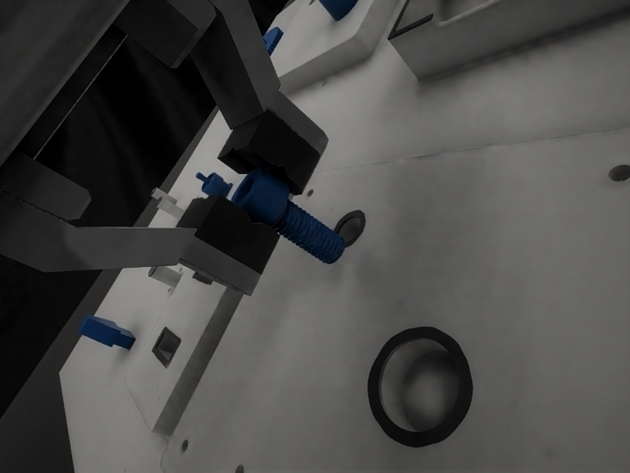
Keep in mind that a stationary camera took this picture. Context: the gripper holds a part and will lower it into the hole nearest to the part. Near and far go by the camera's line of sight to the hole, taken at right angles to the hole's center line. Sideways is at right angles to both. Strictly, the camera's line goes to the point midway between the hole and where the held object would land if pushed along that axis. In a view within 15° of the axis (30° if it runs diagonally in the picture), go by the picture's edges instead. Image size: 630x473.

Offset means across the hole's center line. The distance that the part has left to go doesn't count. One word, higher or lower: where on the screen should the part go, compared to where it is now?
higher

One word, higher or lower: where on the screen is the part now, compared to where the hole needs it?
lower

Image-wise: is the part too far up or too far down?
Too far down

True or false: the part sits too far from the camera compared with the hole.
False

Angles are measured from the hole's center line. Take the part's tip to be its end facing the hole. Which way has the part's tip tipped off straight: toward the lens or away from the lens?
Toward the lens, by 5°.

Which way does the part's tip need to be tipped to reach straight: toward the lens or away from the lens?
Away from the lens, by 5°.
